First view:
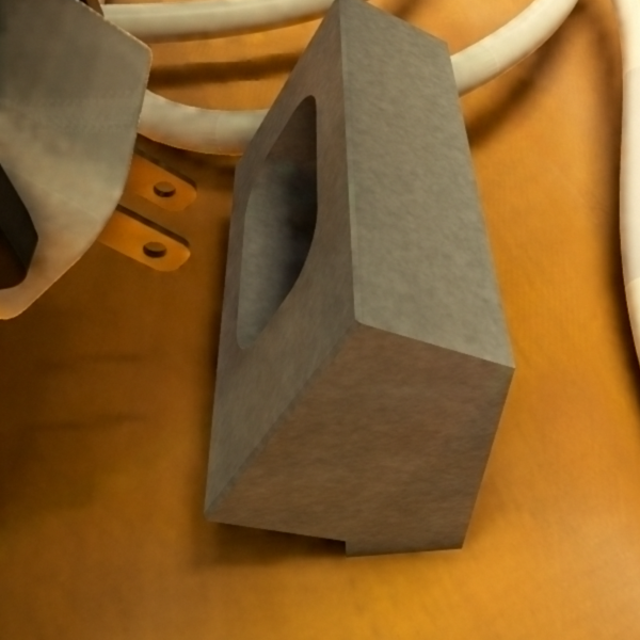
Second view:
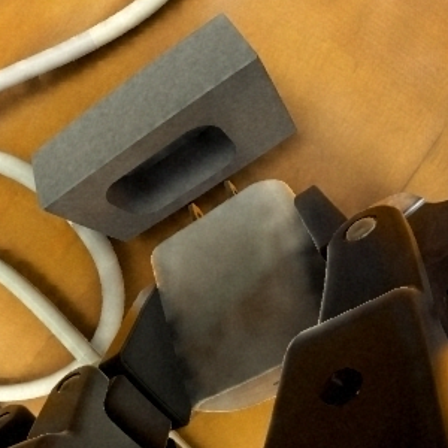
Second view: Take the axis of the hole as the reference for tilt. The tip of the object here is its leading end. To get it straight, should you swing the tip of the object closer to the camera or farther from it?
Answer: closer

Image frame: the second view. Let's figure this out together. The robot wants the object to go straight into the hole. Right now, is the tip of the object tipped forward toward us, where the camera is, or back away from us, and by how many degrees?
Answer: Back away from us, 14 degrees.

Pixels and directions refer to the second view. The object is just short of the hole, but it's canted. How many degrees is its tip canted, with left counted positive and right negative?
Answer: -3°

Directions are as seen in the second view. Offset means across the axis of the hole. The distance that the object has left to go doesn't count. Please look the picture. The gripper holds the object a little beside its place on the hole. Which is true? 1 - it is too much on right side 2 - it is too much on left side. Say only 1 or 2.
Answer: 1

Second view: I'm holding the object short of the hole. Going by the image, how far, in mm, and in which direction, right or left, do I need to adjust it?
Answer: 8.0 mm, left

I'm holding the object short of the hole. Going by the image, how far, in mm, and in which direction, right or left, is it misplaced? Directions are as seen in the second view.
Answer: 8.0 mm, right
